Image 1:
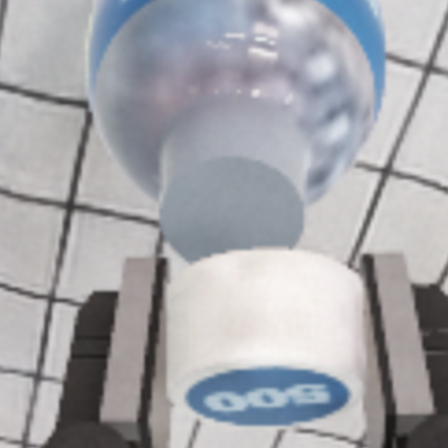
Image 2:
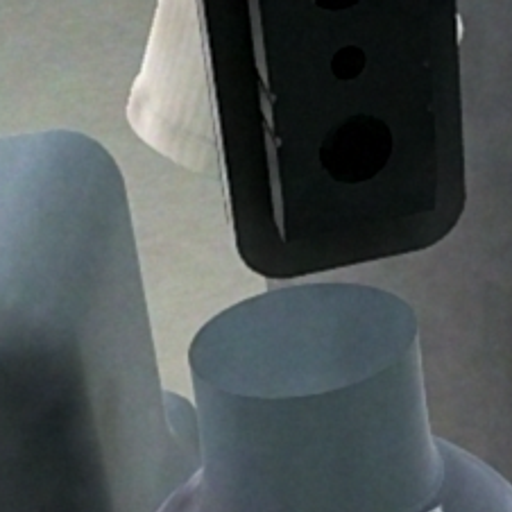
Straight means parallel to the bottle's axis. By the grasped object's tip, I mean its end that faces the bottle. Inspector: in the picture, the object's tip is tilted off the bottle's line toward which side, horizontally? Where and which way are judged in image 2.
Left
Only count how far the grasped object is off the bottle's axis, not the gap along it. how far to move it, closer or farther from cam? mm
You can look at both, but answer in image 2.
closer, 5.3 mm
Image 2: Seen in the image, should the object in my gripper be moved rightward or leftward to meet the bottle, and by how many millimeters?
Rightward, 0.7 mm
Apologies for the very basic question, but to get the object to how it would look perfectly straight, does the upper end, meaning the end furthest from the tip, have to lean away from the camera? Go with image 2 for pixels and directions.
No
